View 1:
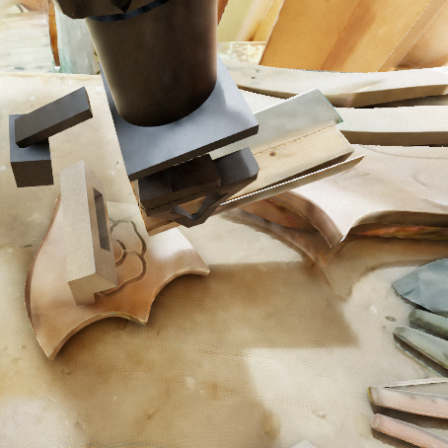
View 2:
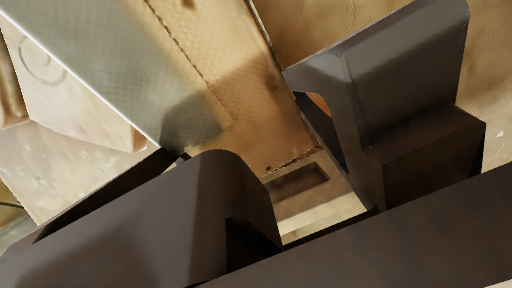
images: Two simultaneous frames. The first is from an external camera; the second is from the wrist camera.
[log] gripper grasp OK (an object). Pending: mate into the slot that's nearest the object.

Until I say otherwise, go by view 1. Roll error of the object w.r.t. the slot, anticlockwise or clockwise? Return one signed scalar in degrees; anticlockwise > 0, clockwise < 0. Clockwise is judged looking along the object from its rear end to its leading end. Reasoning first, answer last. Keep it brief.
Across its leading end, its midline runs from (128, 176) to (148, 235)
Matched to the slot, that would run from (128, 176) to (147, 234)
So it's rolled about 1° anticlockwise
So: 1
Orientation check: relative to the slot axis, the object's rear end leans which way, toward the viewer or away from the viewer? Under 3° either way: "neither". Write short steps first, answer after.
If it were straight, the object would be seen about 77° from end-on
It's seen about 89° from end-on
Its rear end leans 89 - 77 = 12° away from the viewer, so its leading end points toward the viewer
So: away
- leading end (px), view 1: (137, 204)
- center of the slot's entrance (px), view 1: (101, 218)
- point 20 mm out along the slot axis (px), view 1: (120, 211)
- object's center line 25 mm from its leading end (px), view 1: (165, 193)
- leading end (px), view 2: (269, 162)
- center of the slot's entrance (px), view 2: (284, 186)
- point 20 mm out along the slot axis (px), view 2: (277, 174)
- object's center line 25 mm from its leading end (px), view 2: (249, 137)
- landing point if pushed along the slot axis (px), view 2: (284, 186)
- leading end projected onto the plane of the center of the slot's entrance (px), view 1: (101, 218)
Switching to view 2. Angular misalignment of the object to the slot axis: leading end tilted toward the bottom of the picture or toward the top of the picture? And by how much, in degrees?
8° down
